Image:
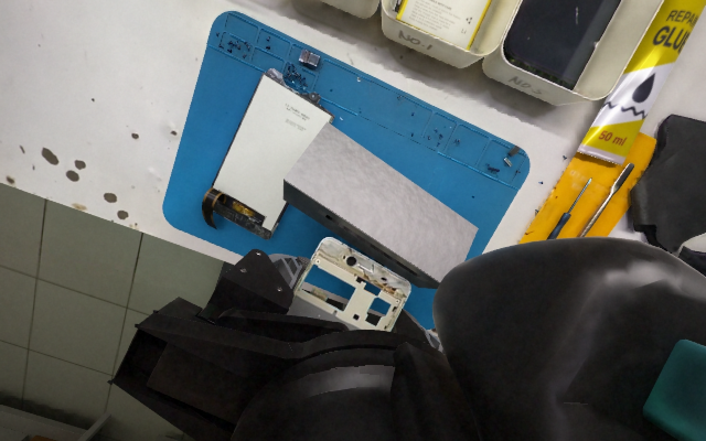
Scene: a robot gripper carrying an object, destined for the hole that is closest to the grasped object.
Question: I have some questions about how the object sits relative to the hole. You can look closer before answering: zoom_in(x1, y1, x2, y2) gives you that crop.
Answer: zoom_in(270, 180, 440, 350)
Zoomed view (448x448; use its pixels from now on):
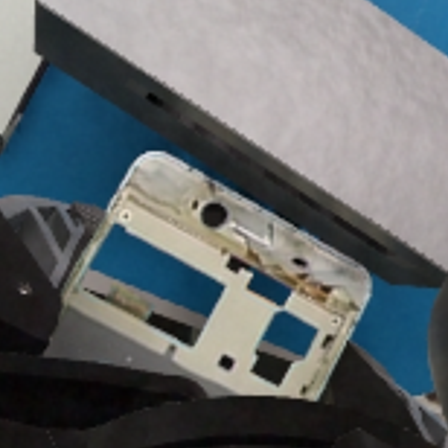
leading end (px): (264, 209)
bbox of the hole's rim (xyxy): [145, 91, 399, 256]
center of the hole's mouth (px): (272, 177)
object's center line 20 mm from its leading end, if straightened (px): (228, 274)
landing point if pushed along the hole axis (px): (272, 194)

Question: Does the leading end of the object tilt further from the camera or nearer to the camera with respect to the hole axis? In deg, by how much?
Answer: nearer, 9°
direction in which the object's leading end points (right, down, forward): [0.49, -0.86, 0.16]

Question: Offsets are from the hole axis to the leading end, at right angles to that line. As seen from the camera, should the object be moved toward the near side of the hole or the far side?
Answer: near
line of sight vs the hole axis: 75°
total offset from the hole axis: 15.4 mm
